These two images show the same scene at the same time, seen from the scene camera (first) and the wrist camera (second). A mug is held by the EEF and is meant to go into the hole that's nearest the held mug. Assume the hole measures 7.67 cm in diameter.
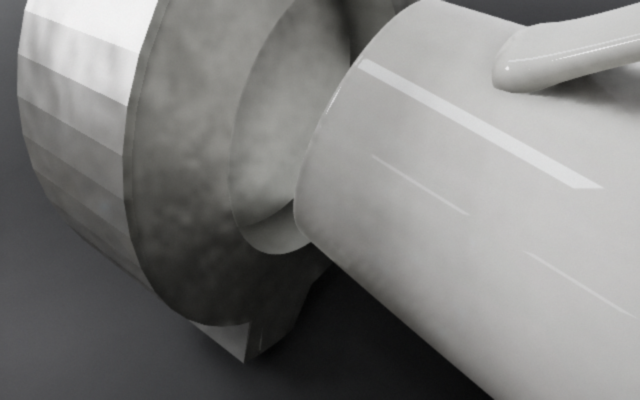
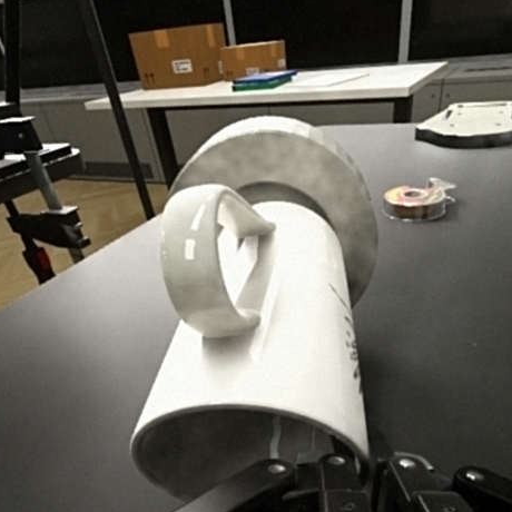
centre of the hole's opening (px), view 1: (330, 128)
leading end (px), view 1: (373, 129)
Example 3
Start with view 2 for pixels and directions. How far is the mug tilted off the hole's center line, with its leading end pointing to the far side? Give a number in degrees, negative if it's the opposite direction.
-10
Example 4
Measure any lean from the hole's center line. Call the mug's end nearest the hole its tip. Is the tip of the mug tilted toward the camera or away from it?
toward
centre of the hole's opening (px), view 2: (269, 254)
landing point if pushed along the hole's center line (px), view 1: (343, 118)
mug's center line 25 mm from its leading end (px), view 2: (275, 290)
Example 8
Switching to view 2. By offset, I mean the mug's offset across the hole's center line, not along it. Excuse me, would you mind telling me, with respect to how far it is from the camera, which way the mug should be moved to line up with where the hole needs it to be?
Farther from the camera
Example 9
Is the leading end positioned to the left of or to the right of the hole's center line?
right
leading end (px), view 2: (279, 261)
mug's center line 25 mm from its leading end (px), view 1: (455, 176)
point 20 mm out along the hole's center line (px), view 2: (266, 270)
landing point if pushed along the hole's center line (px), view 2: (280, 253)
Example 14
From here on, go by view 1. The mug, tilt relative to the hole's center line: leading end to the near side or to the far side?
near side
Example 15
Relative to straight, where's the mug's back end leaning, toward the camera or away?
It's leaning away from the camera.
